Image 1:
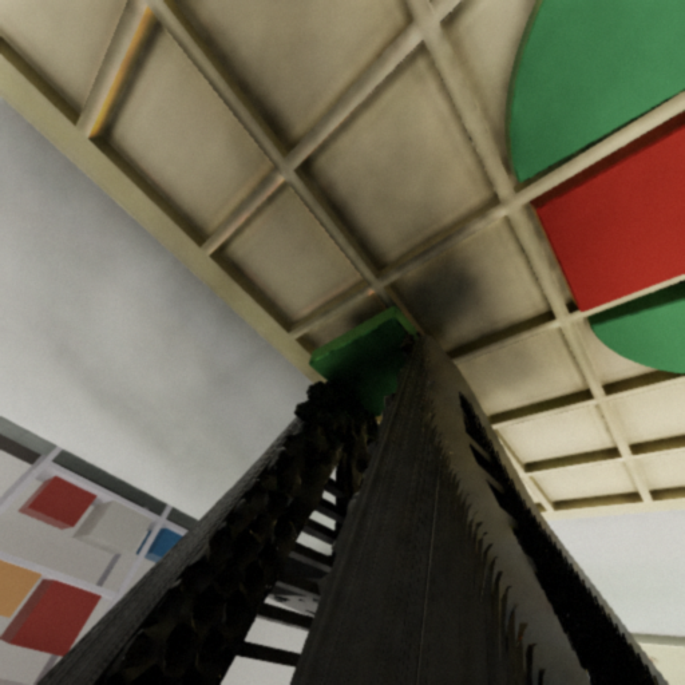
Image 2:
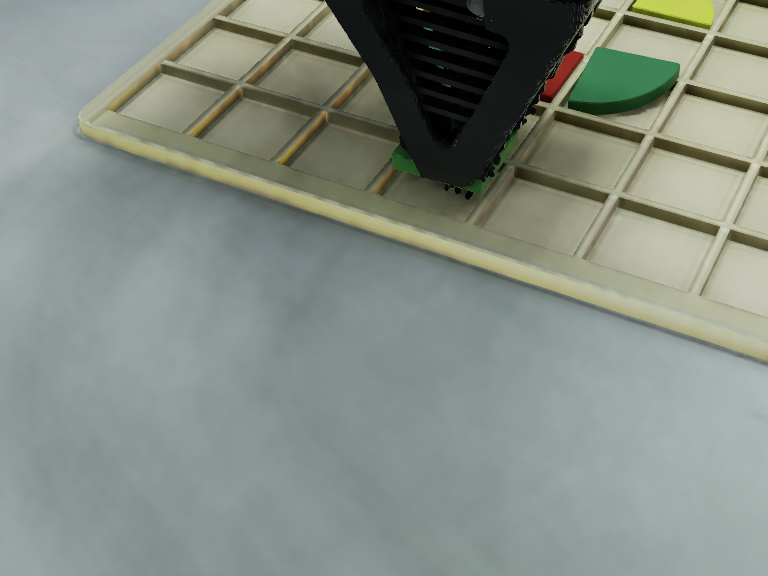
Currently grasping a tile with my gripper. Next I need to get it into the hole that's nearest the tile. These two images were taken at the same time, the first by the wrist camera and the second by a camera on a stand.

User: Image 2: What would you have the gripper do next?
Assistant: Shift the tile 4 mm left and 4 mm toward the camera. Then slide it straight in.
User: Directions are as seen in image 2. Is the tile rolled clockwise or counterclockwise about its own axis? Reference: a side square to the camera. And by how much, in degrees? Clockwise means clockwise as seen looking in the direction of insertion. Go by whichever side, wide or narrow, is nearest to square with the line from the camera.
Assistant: 22° clockwise
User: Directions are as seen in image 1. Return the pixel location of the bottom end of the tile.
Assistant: (382, 362)
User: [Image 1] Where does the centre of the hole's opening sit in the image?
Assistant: (362, 352)
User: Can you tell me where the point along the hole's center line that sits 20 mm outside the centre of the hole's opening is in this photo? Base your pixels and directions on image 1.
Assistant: (350, 412)
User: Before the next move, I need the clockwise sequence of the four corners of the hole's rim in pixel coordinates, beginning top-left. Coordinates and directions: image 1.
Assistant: (293, 338), (374, 291), (434, 367), (354, 397)
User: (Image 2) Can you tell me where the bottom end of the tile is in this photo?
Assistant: (455, 154)
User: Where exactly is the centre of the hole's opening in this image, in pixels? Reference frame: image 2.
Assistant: (439, 178)
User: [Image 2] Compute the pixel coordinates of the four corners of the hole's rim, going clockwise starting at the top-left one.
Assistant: (416, 138), (507, 164), (464, 222), (370, 193)
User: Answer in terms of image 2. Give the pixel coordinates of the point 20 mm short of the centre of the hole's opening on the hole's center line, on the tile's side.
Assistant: (439, 116)
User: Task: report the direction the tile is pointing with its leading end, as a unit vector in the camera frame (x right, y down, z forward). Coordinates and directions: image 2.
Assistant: [0.00, 0.73, 0.68]
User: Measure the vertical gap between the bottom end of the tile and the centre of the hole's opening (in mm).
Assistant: 5
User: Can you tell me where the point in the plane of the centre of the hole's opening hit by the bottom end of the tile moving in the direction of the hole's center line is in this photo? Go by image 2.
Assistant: (455, 169)
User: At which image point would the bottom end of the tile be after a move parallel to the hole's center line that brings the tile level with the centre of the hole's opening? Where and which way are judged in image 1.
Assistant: (383, 350)
